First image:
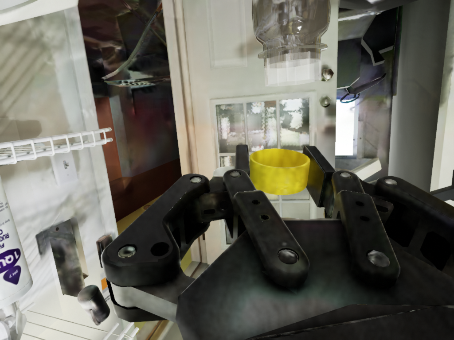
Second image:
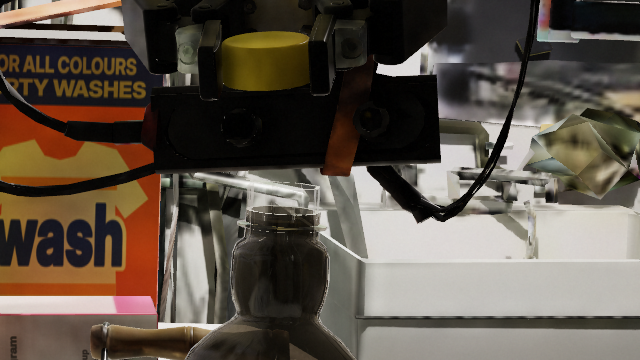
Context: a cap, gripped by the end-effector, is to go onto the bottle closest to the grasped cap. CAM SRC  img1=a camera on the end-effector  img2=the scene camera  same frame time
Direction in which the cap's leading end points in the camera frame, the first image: [0.00, -0.93, -0.38]
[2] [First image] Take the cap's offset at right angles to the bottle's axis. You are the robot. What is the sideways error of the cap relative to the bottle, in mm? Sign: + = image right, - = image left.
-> -7.9 mm
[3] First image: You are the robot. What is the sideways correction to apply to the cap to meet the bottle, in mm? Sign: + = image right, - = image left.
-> +7.9 mm
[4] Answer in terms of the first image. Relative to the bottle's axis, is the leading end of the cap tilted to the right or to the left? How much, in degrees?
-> 6.1° right
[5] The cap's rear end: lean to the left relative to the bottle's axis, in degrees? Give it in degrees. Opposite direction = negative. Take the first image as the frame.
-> +6.1
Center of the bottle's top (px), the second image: (284, 185)
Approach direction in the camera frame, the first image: [-0.07, -0.97, -0.22]
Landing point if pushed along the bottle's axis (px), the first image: (277, 85)
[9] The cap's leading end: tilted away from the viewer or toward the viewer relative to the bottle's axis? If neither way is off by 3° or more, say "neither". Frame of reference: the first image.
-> Toward
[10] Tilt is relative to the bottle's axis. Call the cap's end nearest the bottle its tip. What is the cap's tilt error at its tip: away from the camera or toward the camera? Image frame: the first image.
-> The tip is off by 8.7° toward the camera.
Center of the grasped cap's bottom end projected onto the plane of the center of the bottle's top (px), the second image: (264, 185)
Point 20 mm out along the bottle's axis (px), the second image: (286, 133)
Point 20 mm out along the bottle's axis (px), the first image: (292, 121)
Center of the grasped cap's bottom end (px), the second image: (268, 81)
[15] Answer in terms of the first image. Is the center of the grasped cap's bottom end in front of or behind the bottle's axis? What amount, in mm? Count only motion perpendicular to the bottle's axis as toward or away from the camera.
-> Unclear from this view: somewhere between 0.0 mm and 11.0 mm behind. I'd look again from closer, or from another side.
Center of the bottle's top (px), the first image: (292, 83)
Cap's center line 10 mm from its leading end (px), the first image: (278, 173)
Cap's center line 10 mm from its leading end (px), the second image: (267, 55)
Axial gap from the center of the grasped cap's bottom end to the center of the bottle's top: 39.9 mm
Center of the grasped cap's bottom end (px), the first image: (279, 157)
